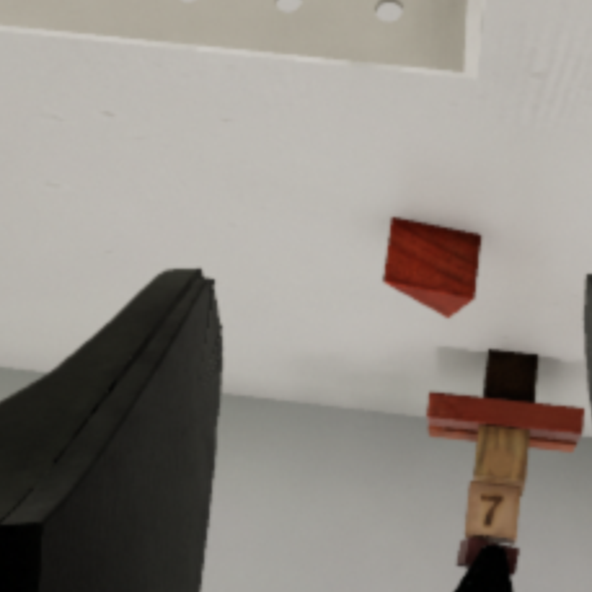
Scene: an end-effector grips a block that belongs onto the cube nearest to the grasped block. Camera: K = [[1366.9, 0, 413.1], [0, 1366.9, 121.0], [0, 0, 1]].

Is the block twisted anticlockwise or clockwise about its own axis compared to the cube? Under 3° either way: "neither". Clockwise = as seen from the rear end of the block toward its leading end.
clockwise

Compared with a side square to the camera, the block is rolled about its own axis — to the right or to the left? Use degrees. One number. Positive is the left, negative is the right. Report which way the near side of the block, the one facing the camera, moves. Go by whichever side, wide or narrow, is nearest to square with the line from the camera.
-10

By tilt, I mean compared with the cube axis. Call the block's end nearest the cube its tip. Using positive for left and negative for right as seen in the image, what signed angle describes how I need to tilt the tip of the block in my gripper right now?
5°

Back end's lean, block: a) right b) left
b

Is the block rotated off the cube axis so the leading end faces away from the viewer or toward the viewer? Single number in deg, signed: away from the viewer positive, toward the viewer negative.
0

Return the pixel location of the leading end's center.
(489, 543)

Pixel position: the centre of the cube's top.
(490, 539)

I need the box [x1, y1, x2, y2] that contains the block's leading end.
[460, 536, 519, 550]

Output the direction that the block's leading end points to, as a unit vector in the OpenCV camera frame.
[0.20, -0.91, 0.36]

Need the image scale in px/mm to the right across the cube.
1.8

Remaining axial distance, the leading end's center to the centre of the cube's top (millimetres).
2.4 mm

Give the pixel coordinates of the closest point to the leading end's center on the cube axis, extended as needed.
(489, 543)

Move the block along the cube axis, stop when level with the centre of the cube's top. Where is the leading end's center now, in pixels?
(490, 539)
